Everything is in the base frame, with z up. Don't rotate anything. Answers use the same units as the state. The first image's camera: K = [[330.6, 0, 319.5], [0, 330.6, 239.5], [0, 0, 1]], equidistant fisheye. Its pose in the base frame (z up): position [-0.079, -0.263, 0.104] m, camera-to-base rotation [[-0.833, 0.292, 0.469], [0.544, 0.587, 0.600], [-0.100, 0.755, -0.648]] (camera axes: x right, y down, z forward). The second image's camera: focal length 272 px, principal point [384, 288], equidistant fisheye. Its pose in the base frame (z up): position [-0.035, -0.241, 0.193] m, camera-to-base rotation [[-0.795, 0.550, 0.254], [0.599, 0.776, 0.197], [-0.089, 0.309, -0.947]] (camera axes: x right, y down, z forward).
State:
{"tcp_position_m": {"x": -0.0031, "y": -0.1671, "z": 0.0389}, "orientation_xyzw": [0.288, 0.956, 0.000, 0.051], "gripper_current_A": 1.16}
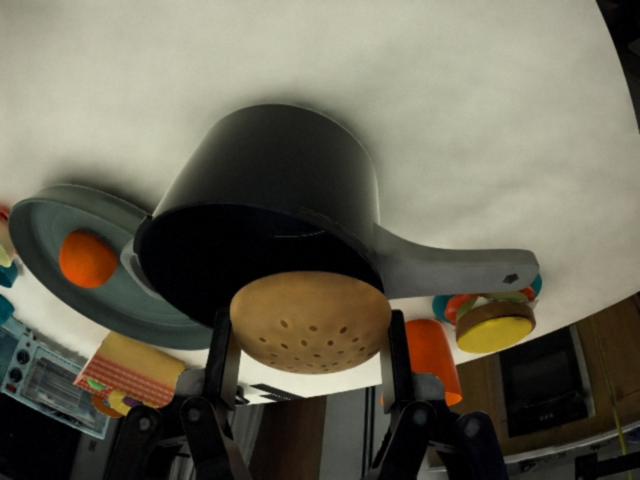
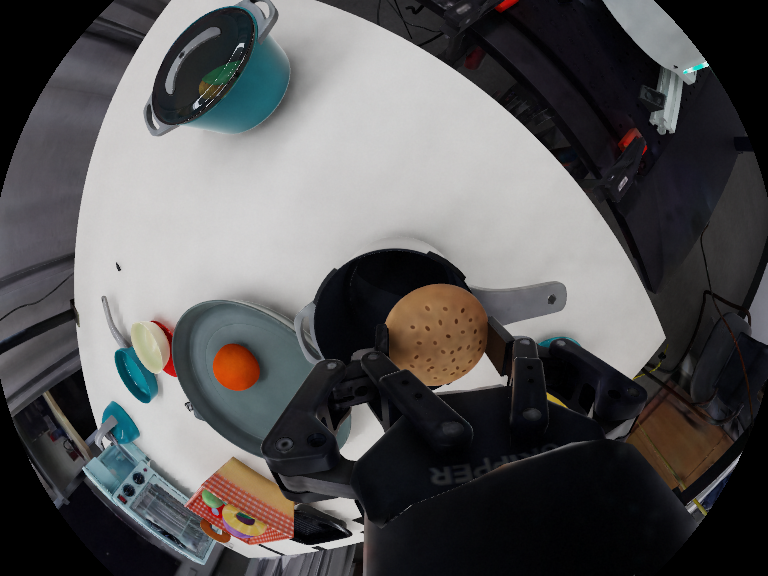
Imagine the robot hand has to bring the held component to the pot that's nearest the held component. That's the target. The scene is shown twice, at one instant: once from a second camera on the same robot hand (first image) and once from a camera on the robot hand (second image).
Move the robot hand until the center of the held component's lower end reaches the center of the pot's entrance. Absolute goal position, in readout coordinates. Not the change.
{"x": 0.0202, "y": -0.1791, "z": 0.0293}
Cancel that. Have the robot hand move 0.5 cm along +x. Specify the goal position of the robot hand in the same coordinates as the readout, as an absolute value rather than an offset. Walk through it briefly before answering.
Now at {"x": -0.0031, "y": -0.1671, "z": 0.0389}
Move by {"x": 0.0050, "y": 0.0000, "z": 0.0000}
x: -0.0031 + 0.0050 = 0.0019
y: -0.1671 + 0.0000 = -0.1671
z: 0.0389 + 0.0000 = 0.0389
=> {"x": 0.0019, "y": -0.1671, "z": 0.0389}
